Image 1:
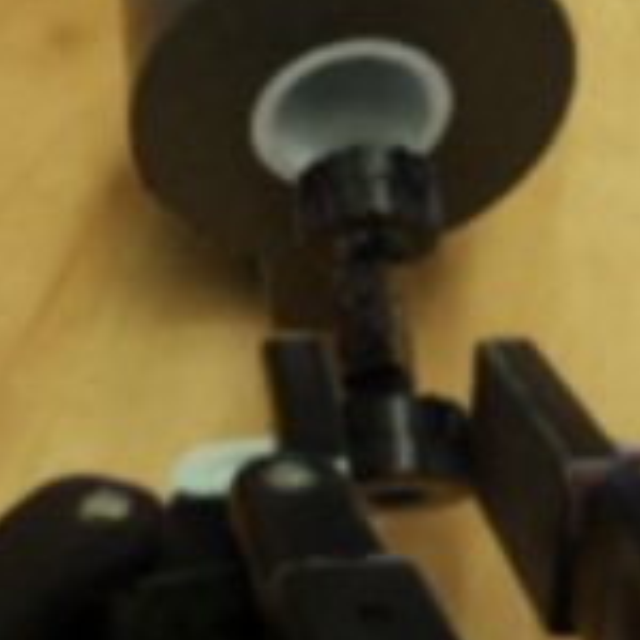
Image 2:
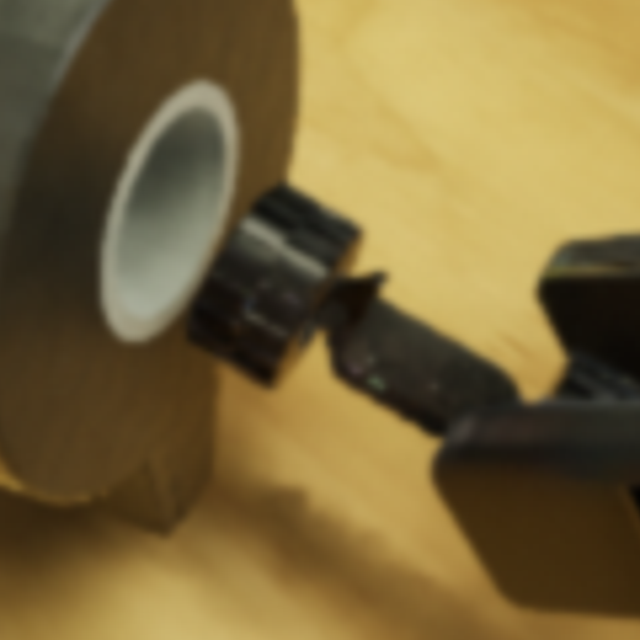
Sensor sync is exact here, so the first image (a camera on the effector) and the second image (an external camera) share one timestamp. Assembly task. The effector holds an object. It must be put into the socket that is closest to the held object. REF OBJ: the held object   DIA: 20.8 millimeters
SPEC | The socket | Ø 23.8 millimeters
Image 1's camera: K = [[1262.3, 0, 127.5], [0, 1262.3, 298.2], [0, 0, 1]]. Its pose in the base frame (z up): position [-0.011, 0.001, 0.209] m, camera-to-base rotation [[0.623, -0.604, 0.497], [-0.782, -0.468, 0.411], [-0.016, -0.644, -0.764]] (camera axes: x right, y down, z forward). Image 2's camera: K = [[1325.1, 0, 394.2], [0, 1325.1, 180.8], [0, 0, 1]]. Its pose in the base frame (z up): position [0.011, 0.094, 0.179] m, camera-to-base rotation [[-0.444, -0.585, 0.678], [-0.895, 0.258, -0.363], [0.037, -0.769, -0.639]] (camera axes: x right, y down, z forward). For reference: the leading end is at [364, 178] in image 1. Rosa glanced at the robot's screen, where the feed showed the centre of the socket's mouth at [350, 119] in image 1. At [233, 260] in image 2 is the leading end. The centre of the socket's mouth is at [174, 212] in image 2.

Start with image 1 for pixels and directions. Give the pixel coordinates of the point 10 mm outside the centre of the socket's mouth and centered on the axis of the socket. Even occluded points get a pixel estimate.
[362, 167]
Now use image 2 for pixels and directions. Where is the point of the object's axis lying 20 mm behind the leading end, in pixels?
[388, 350]
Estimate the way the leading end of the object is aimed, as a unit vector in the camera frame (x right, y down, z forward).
[-0.87, -0.49, 0.12]
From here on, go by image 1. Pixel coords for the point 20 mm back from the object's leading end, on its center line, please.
[376, 300]
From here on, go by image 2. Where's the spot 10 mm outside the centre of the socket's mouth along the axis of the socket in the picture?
[257, 238]
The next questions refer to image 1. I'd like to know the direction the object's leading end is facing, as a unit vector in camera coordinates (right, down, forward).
[-0.01, -0.91, 0.42]
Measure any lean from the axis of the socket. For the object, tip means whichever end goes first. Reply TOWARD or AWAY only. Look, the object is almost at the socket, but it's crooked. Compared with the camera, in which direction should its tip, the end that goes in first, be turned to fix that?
AWAY
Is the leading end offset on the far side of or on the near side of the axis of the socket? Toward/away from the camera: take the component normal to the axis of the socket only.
far side
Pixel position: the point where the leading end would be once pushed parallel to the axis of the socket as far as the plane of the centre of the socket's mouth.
[357, 150]
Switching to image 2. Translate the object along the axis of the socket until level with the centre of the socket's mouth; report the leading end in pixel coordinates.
[186, 245]
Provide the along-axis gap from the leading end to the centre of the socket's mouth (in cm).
0.60
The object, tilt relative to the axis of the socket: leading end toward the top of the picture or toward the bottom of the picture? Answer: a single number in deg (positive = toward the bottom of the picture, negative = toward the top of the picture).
-12
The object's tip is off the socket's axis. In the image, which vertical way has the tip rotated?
Up
